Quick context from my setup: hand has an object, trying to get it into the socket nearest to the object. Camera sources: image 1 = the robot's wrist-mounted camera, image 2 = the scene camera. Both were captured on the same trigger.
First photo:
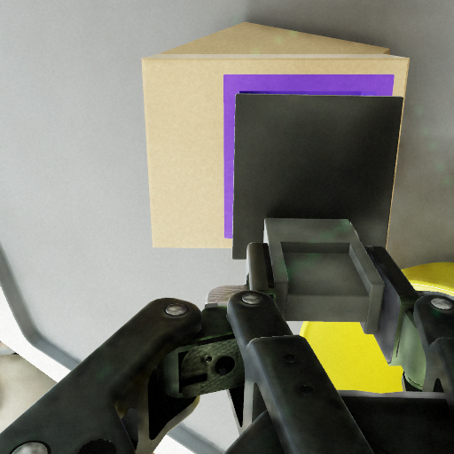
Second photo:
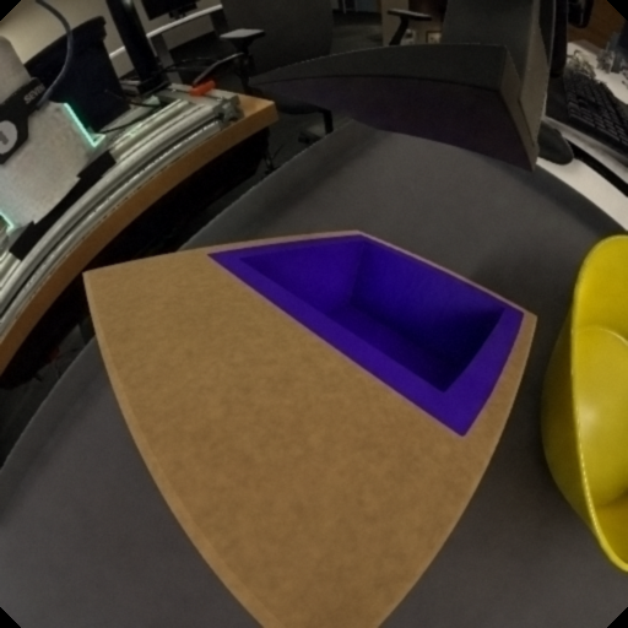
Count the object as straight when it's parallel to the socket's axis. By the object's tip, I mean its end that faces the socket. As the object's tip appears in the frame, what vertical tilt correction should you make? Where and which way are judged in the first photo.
Tip tilted down
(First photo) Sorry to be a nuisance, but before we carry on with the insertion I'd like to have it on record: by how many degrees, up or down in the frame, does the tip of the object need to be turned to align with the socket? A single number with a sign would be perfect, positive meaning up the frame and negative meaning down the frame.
-2°
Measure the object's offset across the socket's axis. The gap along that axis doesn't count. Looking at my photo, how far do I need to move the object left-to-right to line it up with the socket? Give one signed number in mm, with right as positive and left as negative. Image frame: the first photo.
+2.4 mm
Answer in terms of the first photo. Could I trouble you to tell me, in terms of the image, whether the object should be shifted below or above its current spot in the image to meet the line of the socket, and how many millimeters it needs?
Below, 5.3 mm
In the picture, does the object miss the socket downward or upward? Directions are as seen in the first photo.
It misses upward in the picture.
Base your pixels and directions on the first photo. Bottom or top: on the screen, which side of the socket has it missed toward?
top
